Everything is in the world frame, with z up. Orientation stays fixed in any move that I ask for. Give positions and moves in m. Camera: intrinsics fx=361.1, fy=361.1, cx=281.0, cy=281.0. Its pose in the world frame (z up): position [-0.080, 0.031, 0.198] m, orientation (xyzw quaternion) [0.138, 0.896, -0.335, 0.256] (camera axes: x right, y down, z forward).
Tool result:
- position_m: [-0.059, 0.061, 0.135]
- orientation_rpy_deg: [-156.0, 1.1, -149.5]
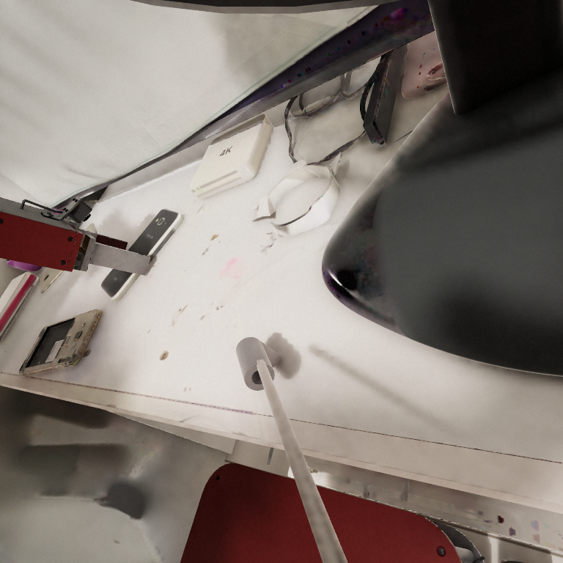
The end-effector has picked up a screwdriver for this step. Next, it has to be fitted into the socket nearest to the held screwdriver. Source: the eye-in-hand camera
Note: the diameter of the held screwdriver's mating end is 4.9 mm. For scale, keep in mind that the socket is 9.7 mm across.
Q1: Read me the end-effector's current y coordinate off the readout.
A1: 0.061
